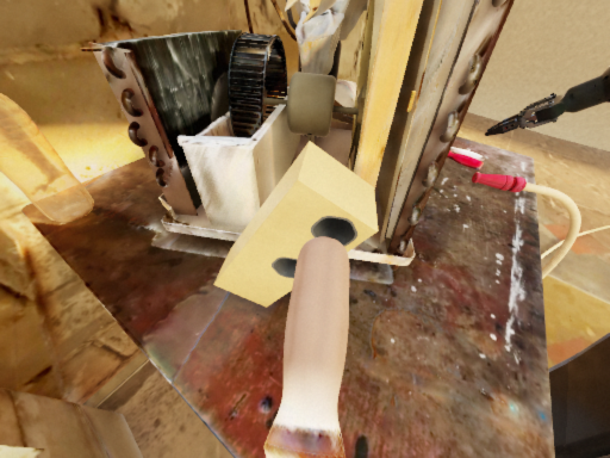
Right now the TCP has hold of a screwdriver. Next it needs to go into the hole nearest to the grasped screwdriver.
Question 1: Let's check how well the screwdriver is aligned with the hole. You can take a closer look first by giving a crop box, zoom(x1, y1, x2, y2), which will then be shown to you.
zoom(130, 78, 510, 458)
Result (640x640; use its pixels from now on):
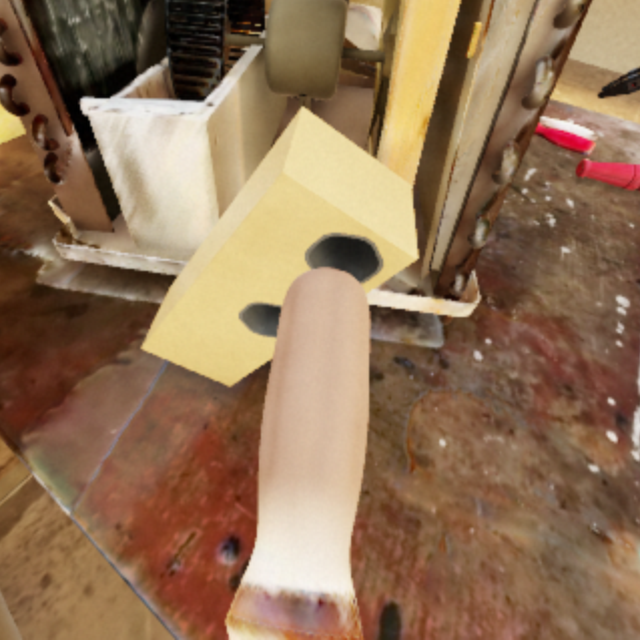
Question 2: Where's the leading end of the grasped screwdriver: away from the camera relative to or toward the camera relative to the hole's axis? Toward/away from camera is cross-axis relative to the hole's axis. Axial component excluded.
toward
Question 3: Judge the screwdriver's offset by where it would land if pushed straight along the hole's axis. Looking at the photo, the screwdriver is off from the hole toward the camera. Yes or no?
Yes
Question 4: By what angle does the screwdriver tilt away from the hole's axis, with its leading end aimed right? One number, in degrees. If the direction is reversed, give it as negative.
-1
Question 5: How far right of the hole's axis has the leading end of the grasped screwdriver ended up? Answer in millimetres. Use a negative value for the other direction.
-5.6
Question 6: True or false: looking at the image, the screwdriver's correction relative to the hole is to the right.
True
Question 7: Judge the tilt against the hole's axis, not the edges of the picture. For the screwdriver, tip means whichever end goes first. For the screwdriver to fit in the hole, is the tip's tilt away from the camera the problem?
No
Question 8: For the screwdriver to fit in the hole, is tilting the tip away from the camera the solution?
Yes
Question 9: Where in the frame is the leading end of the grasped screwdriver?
[328, 281]
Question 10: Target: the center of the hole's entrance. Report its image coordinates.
[343, 261]
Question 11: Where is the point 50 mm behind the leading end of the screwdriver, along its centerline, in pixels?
[316, 414]
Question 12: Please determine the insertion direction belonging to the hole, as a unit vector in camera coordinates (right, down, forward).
[0.15, -0.71, 0.69]
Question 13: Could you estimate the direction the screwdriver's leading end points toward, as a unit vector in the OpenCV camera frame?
[0.13, -0.78, 0.62]
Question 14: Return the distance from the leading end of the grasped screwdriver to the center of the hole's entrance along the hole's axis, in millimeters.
30.8 mm
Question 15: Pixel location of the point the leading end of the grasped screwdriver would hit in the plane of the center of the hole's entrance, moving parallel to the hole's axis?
[334, 228]
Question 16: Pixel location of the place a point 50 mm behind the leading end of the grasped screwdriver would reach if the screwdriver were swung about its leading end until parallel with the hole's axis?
[313, 408]
